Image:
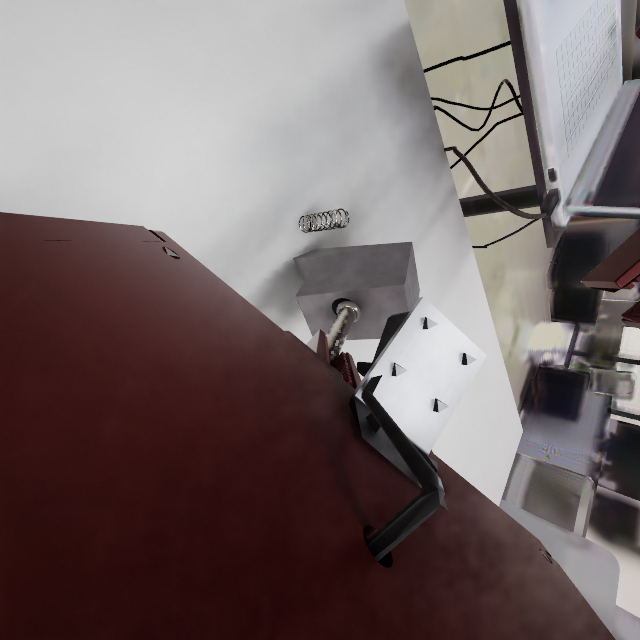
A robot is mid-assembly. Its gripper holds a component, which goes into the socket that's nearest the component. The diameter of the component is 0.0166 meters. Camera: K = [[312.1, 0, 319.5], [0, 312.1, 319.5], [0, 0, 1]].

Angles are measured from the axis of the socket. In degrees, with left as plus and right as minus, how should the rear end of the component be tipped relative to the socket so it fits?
-4°
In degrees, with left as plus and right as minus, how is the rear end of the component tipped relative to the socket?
+4°
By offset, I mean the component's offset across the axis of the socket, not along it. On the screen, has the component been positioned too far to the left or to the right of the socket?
It has been positioned too far to the right.
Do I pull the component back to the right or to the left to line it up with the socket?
left
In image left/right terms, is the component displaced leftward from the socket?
No
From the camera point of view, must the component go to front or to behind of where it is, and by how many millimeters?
To behind, 2.5 mm
